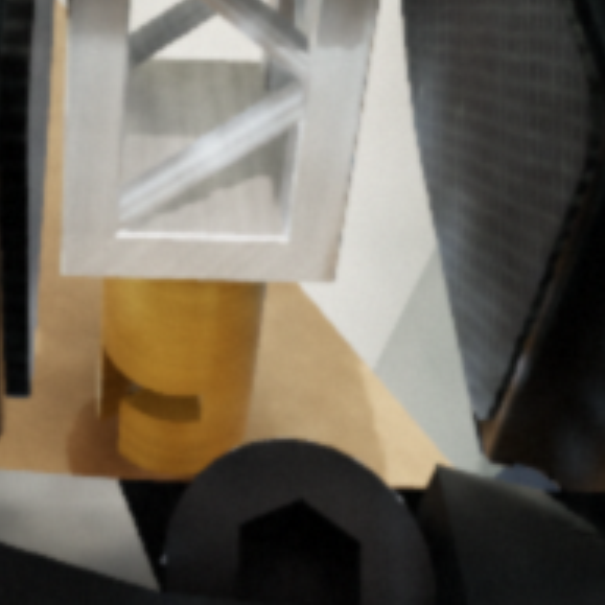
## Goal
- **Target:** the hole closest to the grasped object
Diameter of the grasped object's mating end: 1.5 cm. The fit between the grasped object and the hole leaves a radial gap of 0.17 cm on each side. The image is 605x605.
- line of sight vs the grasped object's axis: 37.3°
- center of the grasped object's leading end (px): [173, 410]
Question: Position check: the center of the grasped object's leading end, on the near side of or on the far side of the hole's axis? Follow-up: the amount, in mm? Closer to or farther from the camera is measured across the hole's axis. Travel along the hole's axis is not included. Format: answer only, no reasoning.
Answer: far side, 2 mm
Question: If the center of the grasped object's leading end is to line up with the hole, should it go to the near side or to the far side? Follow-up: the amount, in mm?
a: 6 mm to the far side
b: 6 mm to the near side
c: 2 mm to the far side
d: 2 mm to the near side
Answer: d
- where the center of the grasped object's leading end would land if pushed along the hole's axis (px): [157, 447]
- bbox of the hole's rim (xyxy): [66, 391, 246, 549]
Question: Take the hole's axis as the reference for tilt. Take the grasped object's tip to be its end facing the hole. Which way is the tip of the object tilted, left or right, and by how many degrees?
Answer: Right, 11.4 degrees
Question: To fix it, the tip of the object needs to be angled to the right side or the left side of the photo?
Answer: It needs to be angled to the left side.
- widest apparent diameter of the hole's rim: 195 px
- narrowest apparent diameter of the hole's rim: 139 px
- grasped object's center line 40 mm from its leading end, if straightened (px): [314, 69]
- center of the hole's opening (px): [156, 465]
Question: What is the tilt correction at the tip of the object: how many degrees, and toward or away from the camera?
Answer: 13.5° toward the camera
